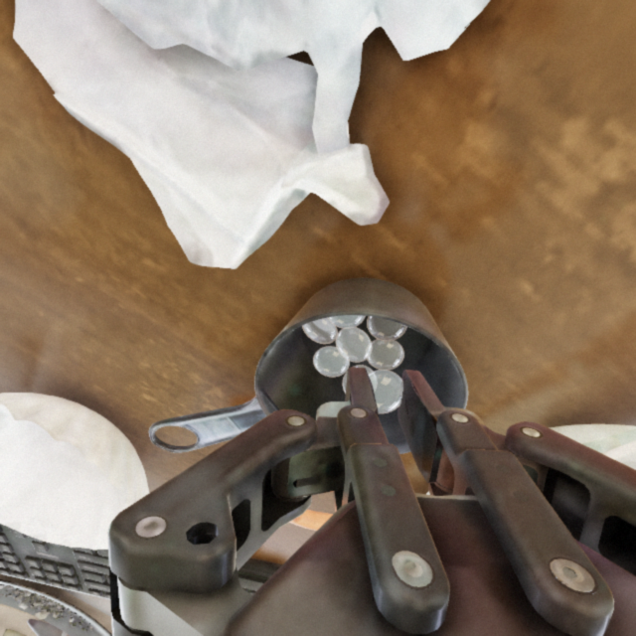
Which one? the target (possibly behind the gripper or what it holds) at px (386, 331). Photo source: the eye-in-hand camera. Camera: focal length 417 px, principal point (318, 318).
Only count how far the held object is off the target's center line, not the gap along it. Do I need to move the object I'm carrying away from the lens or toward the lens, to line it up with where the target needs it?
I need to move it toward the lens.
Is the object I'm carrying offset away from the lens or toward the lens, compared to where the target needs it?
It's offset away from the lens.
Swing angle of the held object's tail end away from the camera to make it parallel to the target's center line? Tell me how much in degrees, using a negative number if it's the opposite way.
14.8
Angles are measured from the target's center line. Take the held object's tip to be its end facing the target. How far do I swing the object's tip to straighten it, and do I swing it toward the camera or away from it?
14.8°, toward the camera
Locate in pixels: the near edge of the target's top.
(387, 321)
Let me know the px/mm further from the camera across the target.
1.7
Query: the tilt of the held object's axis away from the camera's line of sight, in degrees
32.5
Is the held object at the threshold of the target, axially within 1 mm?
no
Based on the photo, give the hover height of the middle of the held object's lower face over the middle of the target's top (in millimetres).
33
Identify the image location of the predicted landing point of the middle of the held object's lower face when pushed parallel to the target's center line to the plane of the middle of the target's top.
(383, 336)
